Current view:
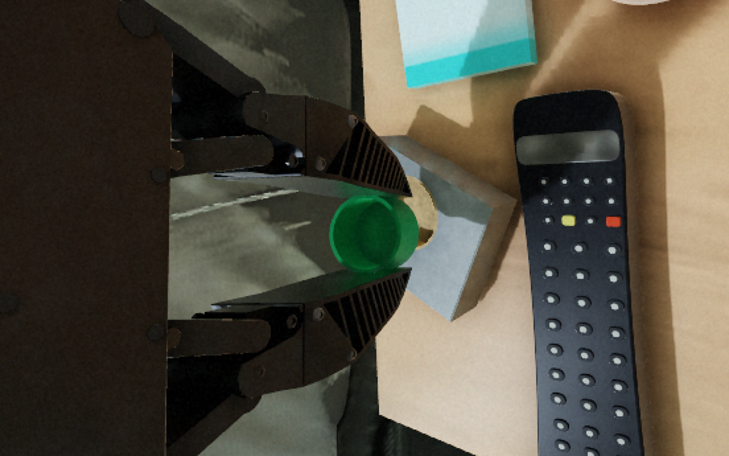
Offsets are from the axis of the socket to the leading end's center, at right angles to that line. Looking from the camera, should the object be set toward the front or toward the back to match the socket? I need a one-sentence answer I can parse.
It should be set toward the back.
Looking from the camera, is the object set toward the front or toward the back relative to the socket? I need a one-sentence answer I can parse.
It is set toward the front.
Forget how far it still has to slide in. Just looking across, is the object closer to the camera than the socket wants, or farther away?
closer
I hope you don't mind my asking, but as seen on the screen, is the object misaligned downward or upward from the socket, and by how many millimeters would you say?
Downward, 5.9 mm
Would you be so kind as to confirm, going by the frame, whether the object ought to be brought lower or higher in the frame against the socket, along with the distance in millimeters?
Higher, 5.9 mm
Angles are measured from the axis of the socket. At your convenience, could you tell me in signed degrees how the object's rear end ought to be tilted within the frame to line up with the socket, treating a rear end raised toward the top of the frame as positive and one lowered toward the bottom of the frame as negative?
-7.5°
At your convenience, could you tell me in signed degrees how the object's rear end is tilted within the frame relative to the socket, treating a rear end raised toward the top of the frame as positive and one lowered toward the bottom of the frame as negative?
+7.5°
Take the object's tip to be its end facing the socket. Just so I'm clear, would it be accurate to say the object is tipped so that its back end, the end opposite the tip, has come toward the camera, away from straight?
Yes
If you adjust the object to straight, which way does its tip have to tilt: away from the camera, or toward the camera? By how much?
Toward the camera, 17.2 degrees
